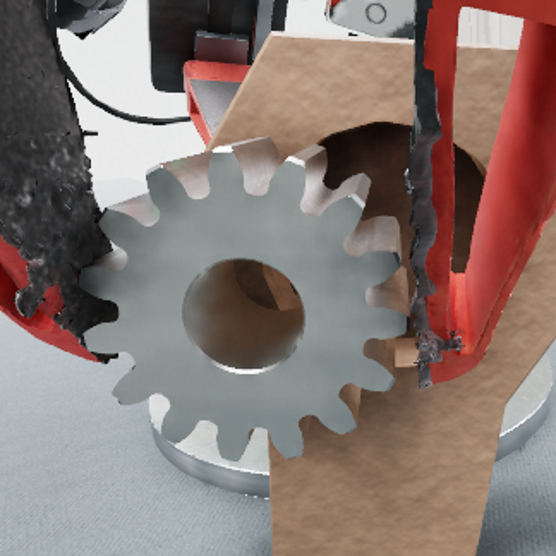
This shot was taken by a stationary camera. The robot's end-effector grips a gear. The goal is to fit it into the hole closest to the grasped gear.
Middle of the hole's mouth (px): [387, 251]
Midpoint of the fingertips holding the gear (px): [264, 332]
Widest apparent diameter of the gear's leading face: 257 px
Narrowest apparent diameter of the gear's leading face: 241 px
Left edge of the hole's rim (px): [260, 252]
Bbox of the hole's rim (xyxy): [261, 123, 511, 368]
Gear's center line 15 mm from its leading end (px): [260, 293]
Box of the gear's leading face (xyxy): [152, 137, 406, 382]
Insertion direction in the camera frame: [-0.02, -0.27, 0.96]
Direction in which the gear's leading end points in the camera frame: [-0.01, -0.27, 0.96]
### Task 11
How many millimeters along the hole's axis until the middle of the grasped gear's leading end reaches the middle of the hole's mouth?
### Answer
Hard to tell when looking along the axis: probably 0 to 10 mm. A side view would settle it.
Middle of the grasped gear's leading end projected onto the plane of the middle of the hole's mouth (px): [282, 262]
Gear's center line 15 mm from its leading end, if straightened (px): [261, 292]
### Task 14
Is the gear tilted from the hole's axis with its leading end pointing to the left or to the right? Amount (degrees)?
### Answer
0°
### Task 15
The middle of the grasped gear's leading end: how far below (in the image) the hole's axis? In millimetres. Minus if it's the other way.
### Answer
1.8
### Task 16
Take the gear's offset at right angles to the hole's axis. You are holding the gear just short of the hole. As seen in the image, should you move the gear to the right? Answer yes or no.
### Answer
Yes
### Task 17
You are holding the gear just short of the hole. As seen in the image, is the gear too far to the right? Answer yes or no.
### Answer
No
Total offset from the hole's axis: 18.1 mm
